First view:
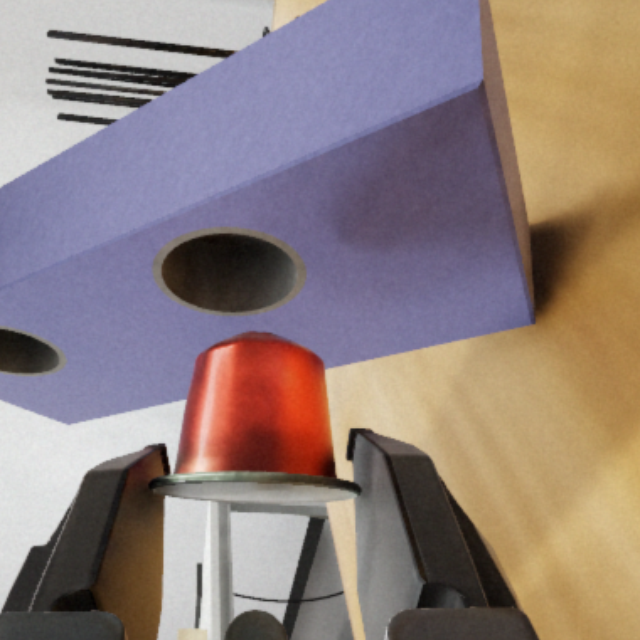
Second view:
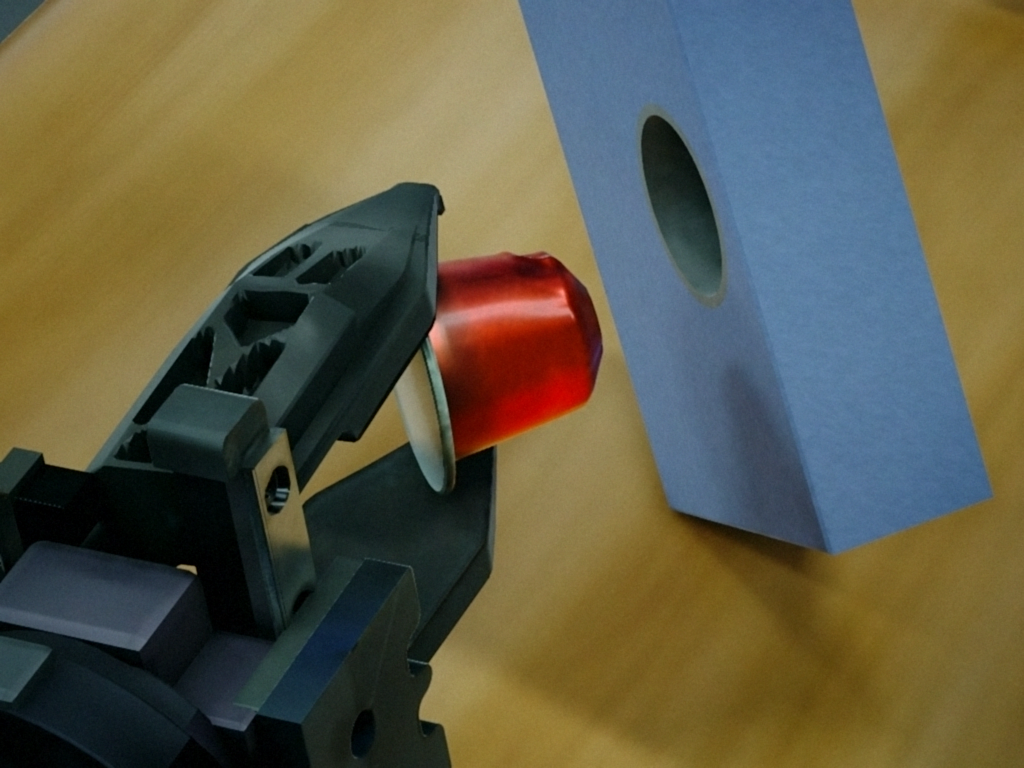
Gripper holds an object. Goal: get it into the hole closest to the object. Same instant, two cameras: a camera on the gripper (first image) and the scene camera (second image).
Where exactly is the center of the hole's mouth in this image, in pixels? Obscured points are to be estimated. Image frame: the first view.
(229, 277)
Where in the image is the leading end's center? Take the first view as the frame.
(258, 343)
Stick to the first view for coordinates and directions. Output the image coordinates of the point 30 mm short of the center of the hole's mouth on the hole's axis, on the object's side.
(225, 418)
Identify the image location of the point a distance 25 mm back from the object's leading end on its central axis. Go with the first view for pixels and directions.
(254, 481)
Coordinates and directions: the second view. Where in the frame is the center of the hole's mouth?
(681, 206)
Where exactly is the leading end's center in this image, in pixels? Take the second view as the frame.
(591, 321)
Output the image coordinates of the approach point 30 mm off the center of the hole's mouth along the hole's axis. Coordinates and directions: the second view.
(490, 270)
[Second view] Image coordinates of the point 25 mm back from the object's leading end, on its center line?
(423, 365)
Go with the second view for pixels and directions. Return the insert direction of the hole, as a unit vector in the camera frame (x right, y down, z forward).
[0.92, -0.32, 0.25]
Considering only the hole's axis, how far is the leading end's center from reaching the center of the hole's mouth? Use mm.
19.6 mm
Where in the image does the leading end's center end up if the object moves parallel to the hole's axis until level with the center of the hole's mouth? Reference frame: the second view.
(716, 278)
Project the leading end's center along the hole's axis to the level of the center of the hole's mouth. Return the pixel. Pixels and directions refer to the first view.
(260, 244)
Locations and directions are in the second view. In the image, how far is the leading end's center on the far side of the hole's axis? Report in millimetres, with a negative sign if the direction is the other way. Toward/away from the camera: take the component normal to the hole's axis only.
-4.8
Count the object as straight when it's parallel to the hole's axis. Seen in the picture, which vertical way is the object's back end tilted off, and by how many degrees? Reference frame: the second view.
Up, 4°
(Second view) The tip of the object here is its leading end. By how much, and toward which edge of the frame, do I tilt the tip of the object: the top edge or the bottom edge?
4° toward the top edge
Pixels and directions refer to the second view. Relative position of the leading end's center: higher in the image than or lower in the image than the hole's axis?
Lower
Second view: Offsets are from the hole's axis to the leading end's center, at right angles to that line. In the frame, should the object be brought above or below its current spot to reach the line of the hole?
Above
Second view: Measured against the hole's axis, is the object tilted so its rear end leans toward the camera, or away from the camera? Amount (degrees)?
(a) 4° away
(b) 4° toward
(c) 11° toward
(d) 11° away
a
